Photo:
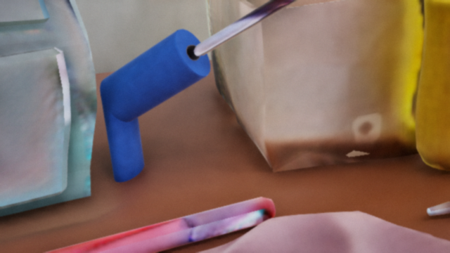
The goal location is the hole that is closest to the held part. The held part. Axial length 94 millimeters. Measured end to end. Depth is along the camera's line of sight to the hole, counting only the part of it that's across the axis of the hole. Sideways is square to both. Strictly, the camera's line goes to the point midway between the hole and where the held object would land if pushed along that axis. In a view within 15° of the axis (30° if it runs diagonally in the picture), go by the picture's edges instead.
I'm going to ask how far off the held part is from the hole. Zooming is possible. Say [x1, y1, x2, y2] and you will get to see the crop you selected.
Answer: [140, 0, 250, 110]
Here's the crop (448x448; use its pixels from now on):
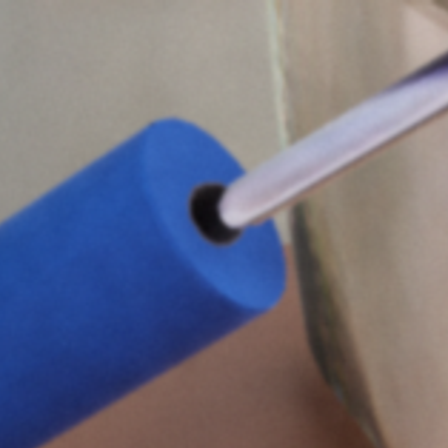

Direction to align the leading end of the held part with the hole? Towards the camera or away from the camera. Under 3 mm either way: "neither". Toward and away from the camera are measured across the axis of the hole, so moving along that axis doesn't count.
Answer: Away

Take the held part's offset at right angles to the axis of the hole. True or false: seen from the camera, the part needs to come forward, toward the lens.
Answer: False

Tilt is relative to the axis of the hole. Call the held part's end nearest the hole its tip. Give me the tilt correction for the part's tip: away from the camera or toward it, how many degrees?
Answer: Away from the camera, 4°

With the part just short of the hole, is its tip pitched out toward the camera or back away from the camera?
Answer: Out toward the camera
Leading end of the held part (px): (232, 211)
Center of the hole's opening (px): (217, 213)
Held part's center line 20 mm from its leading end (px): (412, 100)
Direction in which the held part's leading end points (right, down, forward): [-0.81, 0.44, 0.39]
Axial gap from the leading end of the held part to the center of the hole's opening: 0.34 cm
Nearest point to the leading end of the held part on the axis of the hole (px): (245, 195)
